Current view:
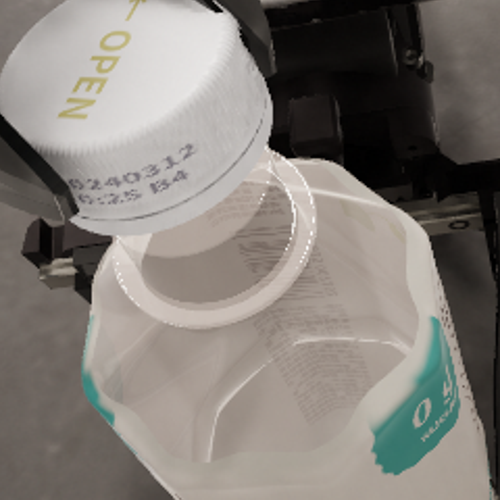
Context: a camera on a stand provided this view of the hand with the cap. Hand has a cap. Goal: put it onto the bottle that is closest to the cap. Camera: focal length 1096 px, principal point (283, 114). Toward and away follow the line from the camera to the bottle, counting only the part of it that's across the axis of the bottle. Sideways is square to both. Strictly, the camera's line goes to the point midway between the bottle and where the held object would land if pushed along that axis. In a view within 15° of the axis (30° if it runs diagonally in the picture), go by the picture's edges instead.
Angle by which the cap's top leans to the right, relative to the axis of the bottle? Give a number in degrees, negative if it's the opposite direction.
-1
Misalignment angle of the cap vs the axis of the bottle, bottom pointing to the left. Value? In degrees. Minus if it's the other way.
-1
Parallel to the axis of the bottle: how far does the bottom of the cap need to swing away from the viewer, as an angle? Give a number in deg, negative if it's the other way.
6
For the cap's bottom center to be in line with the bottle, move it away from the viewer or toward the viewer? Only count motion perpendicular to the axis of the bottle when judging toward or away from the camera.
away
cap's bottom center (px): (158, 139)
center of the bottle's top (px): (185, 178)
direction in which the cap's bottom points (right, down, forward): [0.28, 0.66, 0.69]
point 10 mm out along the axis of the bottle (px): (163, 136)
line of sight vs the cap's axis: 48 degrees
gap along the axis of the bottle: 15 mm
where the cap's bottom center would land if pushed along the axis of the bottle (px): (193, 204)
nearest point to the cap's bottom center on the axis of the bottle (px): (150, 112)
